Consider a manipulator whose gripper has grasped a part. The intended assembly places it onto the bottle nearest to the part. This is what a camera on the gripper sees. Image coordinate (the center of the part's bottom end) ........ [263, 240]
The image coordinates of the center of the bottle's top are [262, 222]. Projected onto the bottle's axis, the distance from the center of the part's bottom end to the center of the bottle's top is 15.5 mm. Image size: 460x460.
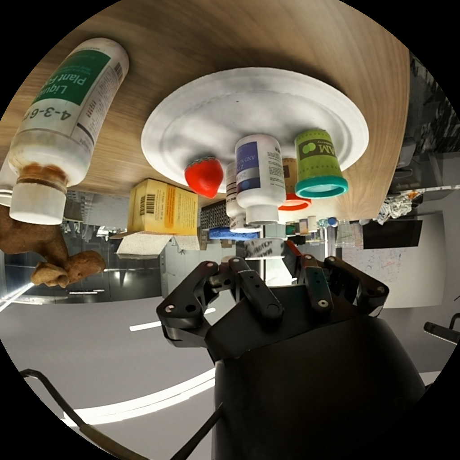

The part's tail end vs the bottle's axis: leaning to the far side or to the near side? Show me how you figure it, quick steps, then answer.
If it were straight, the part would be seen about 88° from end-on
It's seen about 83° from end-on
Its tail end leans 88 - 83 = 5° to the near side, so its leading end points to the far side
Answer: near side
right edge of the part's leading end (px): [283, 239]
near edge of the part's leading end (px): [263, 237]
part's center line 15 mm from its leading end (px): [264, 255]
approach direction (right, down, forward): [-0.01, -1.00, 0.10]
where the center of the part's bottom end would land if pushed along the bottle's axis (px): [263, 224]
